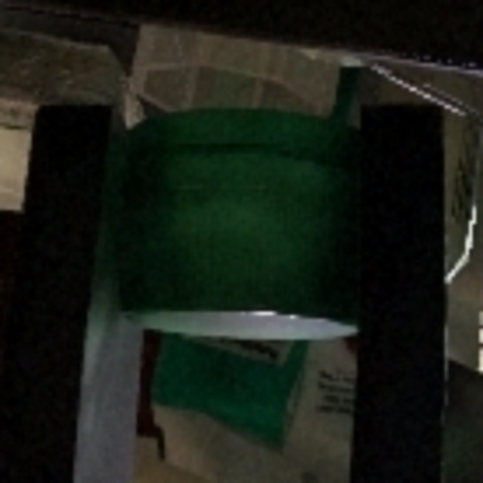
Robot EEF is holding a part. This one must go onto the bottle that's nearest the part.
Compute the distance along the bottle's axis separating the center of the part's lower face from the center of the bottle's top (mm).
3.5 mm
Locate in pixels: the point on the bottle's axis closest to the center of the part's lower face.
[222, 133]
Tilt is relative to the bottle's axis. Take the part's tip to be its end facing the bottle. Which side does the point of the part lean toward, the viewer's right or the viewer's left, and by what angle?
The viewer's left, 8°
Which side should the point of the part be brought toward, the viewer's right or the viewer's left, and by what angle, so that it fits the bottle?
The viewer's right, 8°
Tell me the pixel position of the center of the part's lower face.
[251, 143]
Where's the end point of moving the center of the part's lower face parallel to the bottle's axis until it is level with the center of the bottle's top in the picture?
[257, 110]
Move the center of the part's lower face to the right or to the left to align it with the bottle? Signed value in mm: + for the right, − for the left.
-3.0
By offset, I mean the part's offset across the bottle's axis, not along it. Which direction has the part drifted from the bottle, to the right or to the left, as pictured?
It has drifted to the right.
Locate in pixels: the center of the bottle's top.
[228, 99]
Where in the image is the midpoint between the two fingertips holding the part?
[248, 146]
